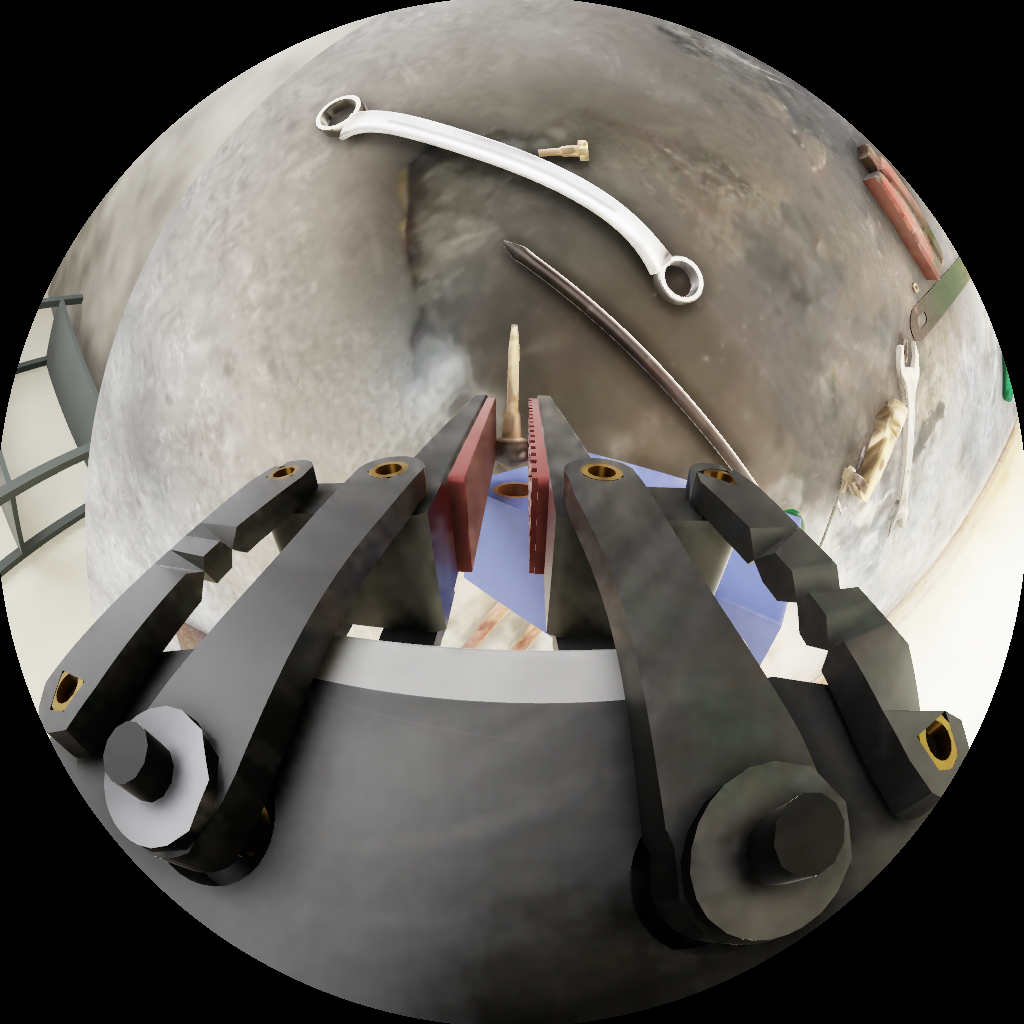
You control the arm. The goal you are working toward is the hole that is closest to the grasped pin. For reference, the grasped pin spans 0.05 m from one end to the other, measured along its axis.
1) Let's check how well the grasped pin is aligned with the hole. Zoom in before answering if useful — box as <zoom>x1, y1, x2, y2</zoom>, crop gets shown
<zoom>400, 310, 610, 520</zoom>
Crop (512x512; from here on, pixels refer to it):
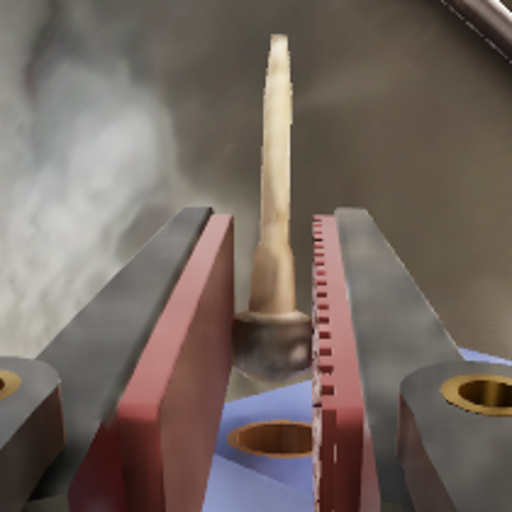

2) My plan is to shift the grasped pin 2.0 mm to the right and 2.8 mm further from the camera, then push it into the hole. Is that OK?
Not yet. That move goes the wrong way. Shift the grasped pin 2.0 mm to the right and 2.8 mm nearer to the camera. Then push it straight in.

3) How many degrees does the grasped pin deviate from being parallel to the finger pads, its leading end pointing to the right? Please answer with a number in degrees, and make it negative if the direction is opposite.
-1
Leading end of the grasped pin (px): [270, 376]
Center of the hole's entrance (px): [283, 438]
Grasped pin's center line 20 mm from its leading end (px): [274, 242]
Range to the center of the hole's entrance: 12.8 cm
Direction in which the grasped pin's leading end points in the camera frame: [-0.03, 0.92, 0.40]
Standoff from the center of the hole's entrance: 8.6 mm
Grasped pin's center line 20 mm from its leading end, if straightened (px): [272, 242]
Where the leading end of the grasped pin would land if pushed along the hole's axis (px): [269, 431]
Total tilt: 1°
